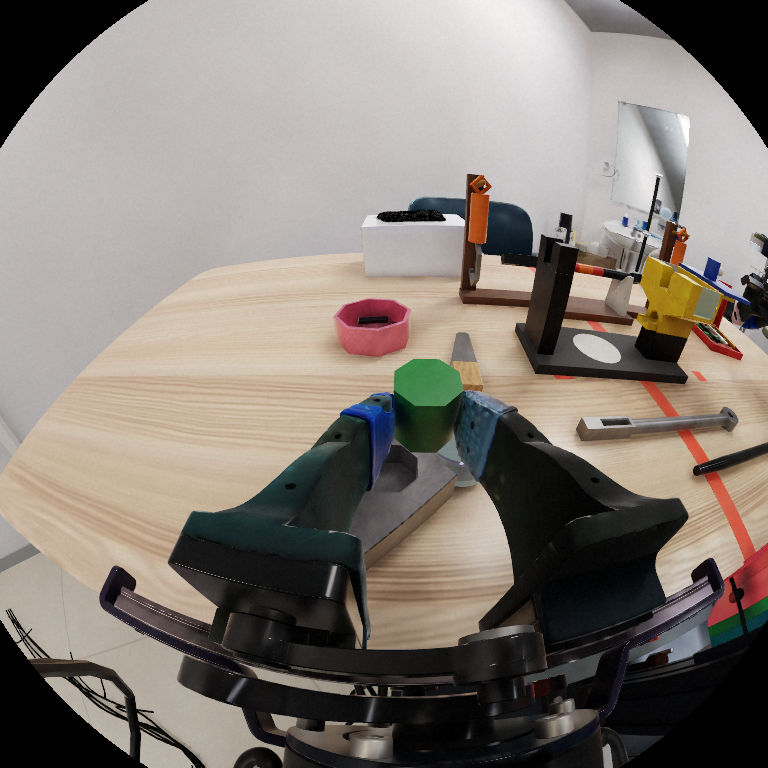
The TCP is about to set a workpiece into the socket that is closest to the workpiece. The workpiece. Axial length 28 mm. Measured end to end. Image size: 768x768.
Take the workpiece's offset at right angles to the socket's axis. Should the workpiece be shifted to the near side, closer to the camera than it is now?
No
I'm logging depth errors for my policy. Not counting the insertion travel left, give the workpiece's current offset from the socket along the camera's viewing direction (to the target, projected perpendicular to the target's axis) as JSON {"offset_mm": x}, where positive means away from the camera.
{"offset_mm": -1.8}
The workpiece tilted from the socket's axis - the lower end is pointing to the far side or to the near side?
Far side
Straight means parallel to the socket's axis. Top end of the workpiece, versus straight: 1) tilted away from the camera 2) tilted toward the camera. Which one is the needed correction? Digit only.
1
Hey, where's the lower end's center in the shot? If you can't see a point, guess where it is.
x=422, y=428
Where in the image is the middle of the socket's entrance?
x=388, y=467
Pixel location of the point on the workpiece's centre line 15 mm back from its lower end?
x=425, y=405
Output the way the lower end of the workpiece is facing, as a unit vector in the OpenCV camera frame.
[0.02, 0.71, 0.70]
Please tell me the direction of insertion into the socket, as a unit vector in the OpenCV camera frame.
[0.03, 0.79, 0.62]
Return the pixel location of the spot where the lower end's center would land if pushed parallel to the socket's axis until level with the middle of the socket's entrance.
x=419, y=470
